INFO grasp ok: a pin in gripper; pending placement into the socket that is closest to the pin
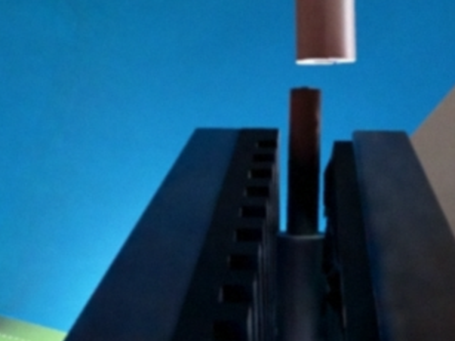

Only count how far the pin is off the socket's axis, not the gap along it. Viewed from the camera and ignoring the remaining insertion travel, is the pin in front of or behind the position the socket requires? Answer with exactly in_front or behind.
in_front

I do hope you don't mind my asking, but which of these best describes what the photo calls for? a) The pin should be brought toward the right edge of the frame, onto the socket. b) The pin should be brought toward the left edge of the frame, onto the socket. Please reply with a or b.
a

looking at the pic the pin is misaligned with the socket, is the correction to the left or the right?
to the right

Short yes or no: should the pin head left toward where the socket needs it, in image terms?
No
